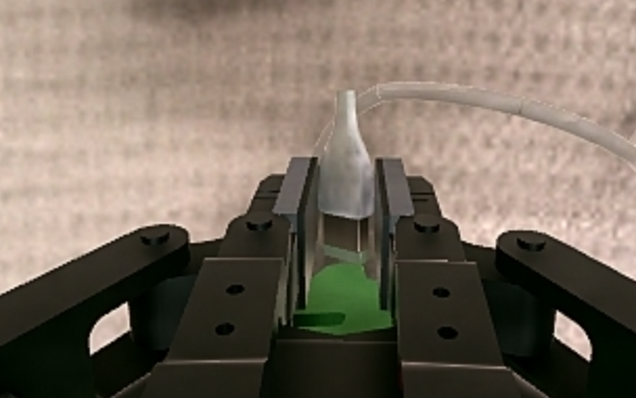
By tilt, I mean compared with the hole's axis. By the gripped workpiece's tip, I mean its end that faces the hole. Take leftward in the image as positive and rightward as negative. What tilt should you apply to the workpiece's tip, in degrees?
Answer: -6°
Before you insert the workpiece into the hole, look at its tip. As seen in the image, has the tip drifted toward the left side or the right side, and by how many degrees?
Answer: The left side, 6 degrees
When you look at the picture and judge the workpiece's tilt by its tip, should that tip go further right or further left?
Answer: The tip should go further right.
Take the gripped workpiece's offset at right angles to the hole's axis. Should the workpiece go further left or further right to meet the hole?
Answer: left
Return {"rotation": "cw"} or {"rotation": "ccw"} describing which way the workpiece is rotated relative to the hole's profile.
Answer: {"rotation": "cw"}
